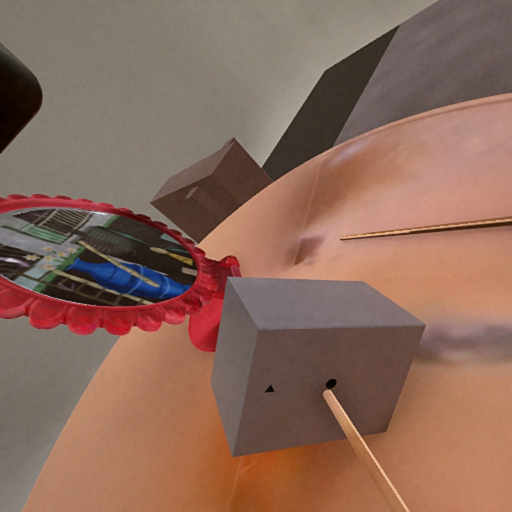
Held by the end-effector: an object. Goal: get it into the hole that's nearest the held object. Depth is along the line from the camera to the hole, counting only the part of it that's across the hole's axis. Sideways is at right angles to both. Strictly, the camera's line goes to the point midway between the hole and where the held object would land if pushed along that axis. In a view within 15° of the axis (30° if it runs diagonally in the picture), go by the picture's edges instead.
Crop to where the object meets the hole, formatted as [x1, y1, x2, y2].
[280, 340, 380, 440]
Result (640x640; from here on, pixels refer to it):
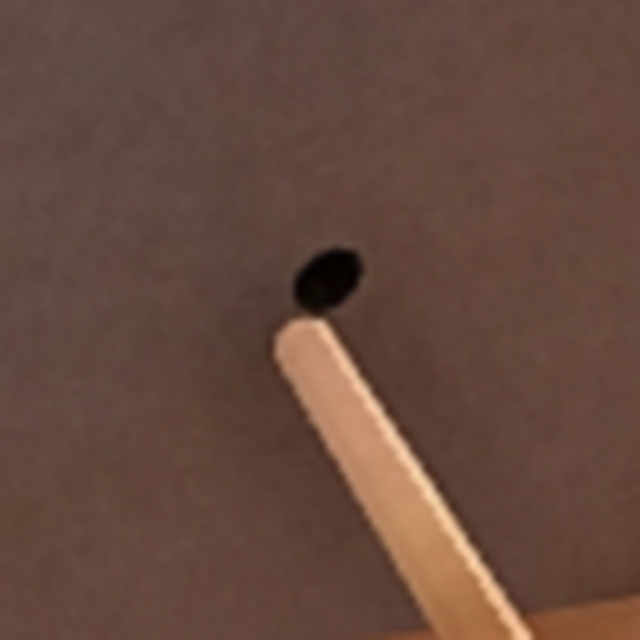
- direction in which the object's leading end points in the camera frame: [-0.17, -0.21, 0.96]

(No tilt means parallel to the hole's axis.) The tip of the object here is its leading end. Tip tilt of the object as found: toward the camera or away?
As found, the tip is tilted 12° away from the camera.

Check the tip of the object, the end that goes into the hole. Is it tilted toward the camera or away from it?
Away from it
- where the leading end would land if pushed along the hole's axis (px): (291, 328)
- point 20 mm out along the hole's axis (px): (511, 523)
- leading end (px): (303, 345)
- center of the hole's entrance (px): (327, 280)
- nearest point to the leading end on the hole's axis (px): (340, 297)
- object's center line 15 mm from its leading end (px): (402, 505)
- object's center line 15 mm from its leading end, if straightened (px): (434, 530)
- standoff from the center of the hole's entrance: 1.6 mm

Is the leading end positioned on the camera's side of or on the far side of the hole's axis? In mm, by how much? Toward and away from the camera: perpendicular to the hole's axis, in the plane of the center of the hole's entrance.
1.5 mm to the far side

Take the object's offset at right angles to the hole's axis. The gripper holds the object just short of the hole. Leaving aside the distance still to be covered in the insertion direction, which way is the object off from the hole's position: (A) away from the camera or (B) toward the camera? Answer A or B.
A

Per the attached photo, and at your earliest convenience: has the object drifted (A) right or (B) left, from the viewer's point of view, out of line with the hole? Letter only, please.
B

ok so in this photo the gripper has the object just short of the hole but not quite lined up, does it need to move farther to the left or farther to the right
farther to the right
